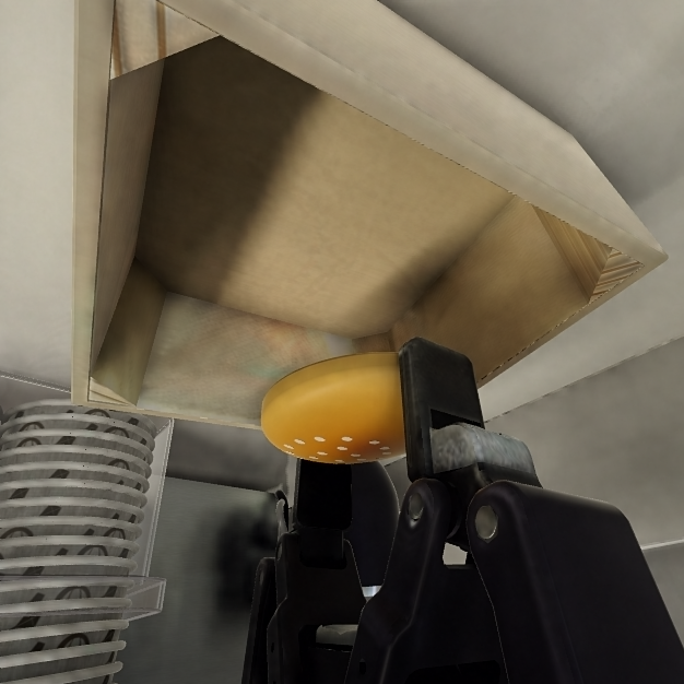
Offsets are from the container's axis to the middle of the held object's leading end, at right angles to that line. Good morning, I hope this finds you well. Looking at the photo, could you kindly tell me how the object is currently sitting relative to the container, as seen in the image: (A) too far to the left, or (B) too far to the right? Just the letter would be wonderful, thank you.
B

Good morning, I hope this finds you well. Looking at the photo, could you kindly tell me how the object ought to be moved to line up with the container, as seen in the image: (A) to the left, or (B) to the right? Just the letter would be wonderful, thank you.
A

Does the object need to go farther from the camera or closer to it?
Closer to the camera, by 27.2 mm.

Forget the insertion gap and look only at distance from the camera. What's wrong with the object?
Too far from the camera.

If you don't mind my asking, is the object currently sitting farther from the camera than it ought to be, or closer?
farther

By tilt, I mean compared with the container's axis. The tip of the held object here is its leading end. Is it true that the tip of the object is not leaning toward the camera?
No
